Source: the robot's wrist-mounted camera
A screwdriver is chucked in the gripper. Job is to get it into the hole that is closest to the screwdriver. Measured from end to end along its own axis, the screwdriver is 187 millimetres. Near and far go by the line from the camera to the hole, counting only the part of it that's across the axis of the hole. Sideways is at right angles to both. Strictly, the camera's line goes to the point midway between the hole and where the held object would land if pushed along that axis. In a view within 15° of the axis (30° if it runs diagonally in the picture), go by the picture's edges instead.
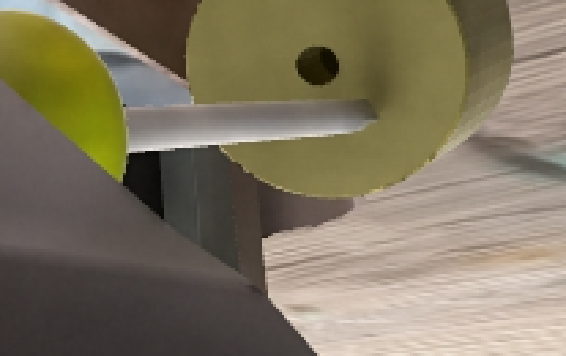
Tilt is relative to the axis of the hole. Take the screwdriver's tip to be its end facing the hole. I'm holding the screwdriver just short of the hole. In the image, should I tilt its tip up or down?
Up
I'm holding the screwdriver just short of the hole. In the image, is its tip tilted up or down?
Down
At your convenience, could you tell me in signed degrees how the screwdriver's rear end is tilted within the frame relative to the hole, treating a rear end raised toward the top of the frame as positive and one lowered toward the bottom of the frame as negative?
+8°
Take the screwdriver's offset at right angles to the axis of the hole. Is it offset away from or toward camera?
Toward
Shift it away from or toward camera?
Away
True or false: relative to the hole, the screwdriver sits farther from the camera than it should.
False
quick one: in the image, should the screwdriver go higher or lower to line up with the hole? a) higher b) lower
a
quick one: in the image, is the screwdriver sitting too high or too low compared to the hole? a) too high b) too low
b
